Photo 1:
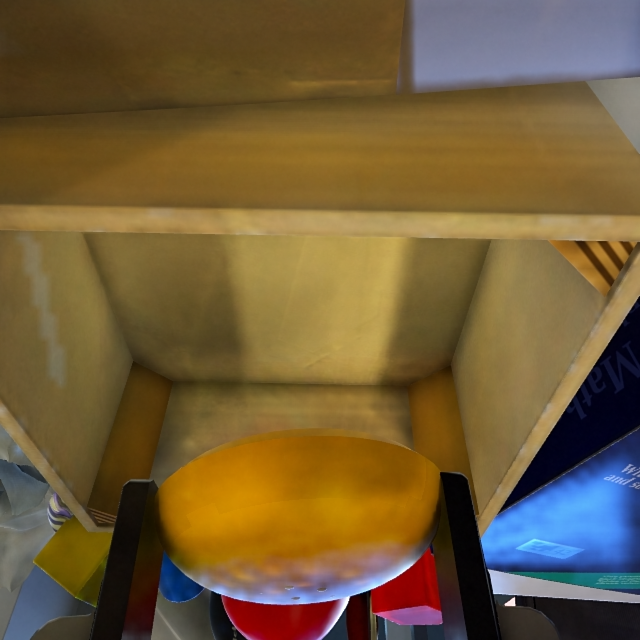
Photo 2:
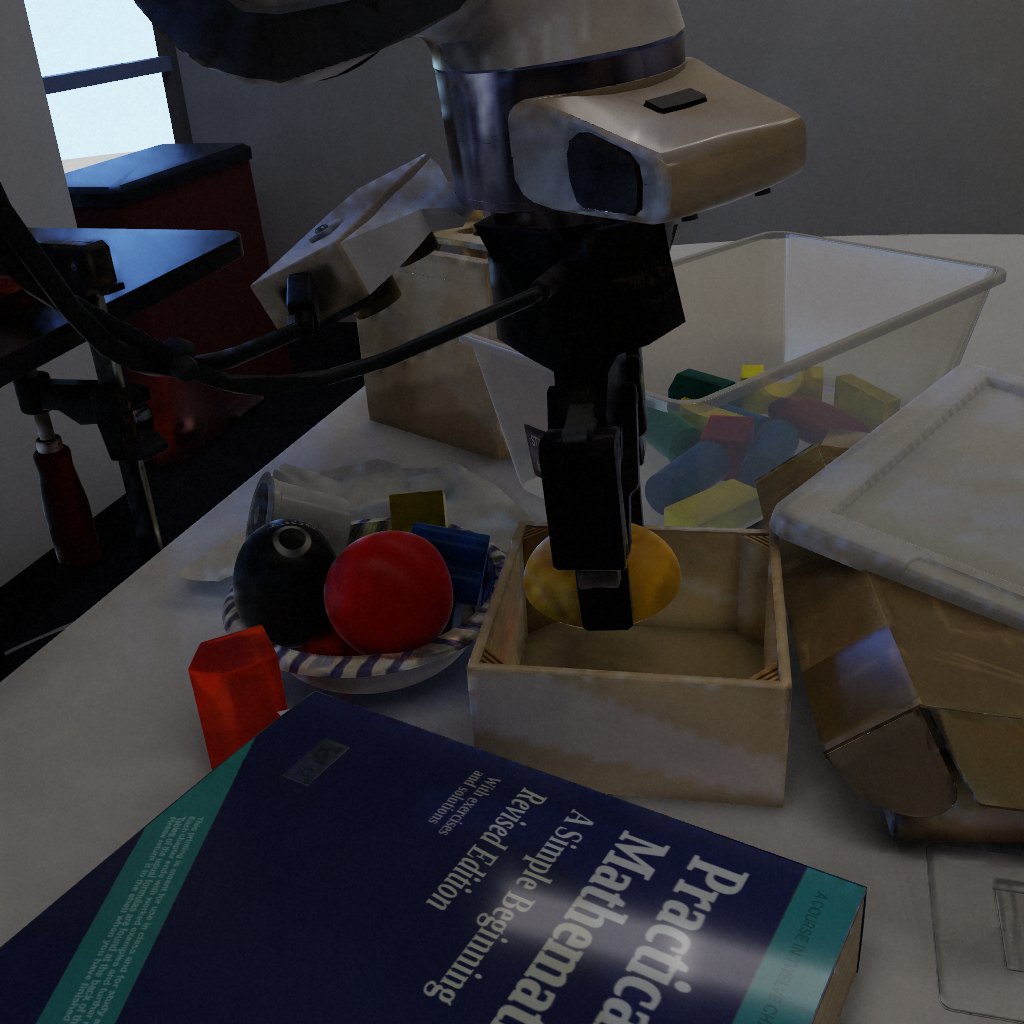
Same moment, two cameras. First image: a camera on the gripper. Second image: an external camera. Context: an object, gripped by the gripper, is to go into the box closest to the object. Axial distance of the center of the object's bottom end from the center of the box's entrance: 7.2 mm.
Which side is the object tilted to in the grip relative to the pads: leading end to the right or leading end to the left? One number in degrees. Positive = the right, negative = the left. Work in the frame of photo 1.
-3

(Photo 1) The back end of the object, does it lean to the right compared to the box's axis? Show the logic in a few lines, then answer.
Leading end at (300,490)
20 mm back along its center line: (305,574)
If it were straight, that would be at (297,573)
The difference has a component of 8.2 px to the right
At about 4.36 px/mm, that's 8.2 / 4.36 = 1.9 mm
Its back end leans asin(1.9 / 20) = 5° that way, so its leading end points to the left
Answer: yes

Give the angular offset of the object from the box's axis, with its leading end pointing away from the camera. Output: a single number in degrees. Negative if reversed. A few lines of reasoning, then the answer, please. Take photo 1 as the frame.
If it were straight, the object would be seen about 66° from end-on
It's seen about 67° from end-on
Its back end leans 67 - 66 = 1° further from the camera, so its leading end points nearer to the camera
Answer: -1

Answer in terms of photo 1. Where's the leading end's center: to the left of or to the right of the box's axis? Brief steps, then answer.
Leading end at (300,490), box at (274,434)
Gap along the axis ≈ 7.2 mm
Pushed straight in, it lands at (302,464)
Its miss has a component of 28.9 px to the right
Scale that way ≈ 3.96 px/mm
Offset = 28.9 / 3.96 = 7.3 mm
Answer: right

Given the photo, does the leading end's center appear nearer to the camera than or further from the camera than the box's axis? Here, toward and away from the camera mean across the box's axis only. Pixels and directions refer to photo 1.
further

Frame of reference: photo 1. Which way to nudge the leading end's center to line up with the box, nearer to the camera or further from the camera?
nearer
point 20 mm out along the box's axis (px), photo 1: (268,516)
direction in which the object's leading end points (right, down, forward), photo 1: [-0.08, -0.76, 0.65]
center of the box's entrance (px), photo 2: (636,592)
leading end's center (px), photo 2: (602,585)
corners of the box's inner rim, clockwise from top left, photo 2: (525,525), (769,532), (779,680), (477,664)
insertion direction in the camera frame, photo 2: [0.06, 0.89, 0.46]
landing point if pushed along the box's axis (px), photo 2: (602,598)
